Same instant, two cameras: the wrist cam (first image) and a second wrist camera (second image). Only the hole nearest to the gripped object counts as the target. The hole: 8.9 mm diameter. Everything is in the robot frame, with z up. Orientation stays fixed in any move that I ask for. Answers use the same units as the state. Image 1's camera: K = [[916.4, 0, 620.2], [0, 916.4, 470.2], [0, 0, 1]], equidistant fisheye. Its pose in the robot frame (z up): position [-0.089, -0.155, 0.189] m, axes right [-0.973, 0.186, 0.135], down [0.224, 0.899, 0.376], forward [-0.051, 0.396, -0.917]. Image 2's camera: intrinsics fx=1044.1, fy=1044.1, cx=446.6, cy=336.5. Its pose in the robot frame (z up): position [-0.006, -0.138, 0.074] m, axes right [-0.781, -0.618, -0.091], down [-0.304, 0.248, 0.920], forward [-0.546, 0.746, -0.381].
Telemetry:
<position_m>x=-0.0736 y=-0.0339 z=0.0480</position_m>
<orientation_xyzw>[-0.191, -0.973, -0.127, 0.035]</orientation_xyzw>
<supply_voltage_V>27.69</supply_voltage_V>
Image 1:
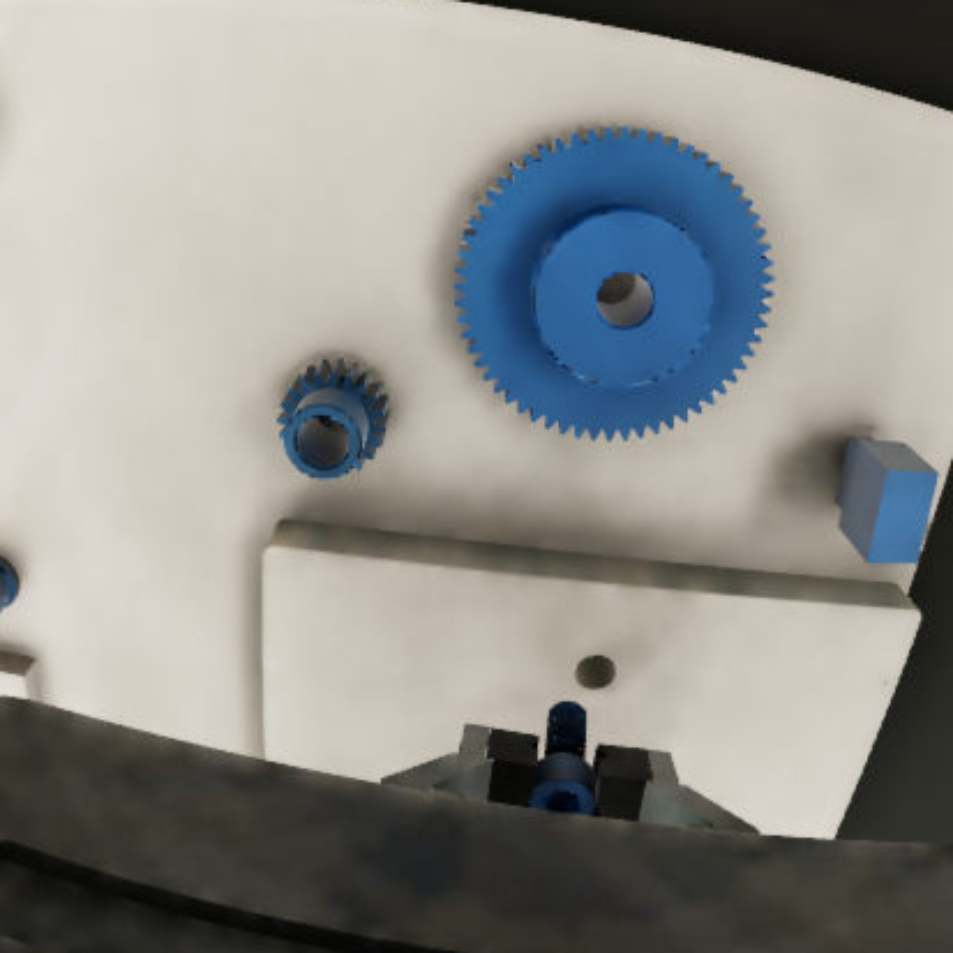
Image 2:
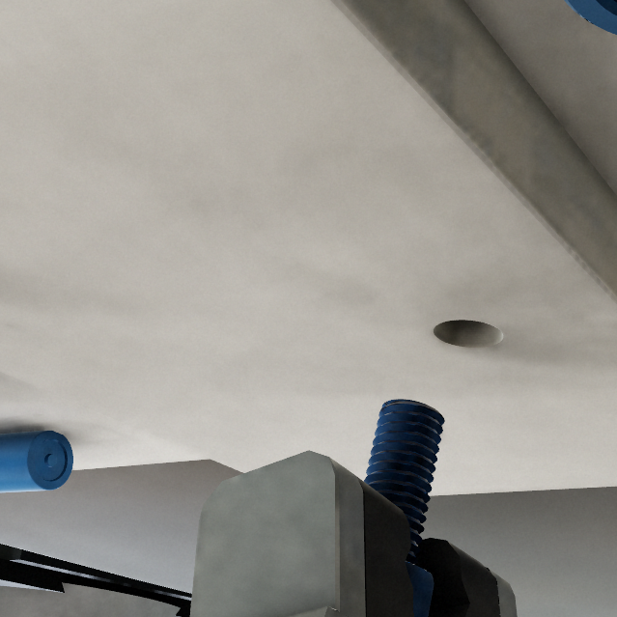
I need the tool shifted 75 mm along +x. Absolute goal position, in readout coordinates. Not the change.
x=0.0014 y=-0.0339 z=0.0480
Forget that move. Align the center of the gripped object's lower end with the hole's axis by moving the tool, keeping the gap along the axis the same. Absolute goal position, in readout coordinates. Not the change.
x=-0.0812 y=-0.0338 z=0.0480
